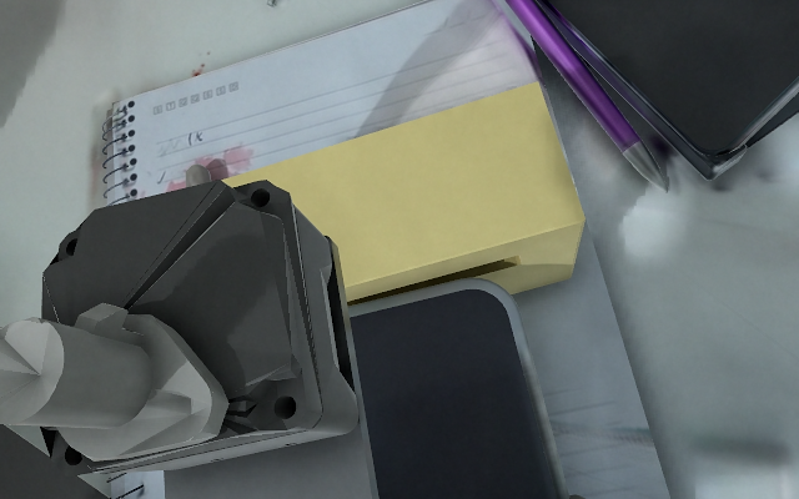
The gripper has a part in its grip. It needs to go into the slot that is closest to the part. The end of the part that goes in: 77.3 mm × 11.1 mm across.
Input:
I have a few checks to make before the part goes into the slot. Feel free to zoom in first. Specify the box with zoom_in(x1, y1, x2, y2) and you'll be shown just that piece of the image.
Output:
zoom_in(170, 29, 640, 499)
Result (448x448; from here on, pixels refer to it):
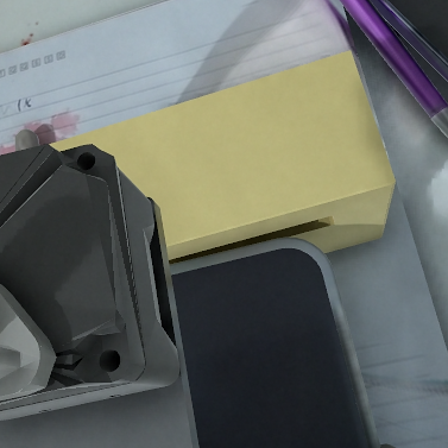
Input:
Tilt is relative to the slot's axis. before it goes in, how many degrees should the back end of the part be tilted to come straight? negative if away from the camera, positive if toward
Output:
+4°
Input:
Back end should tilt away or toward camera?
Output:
toward
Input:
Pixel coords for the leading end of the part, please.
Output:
[208, 257]
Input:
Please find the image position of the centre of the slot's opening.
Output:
[221, 250]
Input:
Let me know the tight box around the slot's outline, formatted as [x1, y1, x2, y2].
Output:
[107, 215, 334, 282]
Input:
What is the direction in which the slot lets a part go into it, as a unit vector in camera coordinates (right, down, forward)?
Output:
[-0.21, -0.92, 0.32]
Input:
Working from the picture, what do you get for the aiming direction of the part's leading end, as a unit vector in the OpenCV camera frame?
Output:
[-0.21, -0.94, 0.26]
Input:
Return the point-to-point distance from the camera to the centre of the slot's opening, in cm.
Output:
19.3 cm
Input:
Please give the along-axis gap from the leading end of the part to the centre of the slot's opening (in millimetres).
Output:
1.6
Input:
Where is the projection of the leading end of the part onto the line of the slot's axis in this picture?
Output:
[222, 255]
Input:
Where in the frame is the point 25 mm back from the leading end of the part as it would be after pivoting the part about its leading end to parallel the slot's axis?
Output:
[224, 331]
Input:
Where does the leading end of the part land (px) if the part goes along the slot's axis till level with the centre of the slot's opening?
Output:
[207, 252]
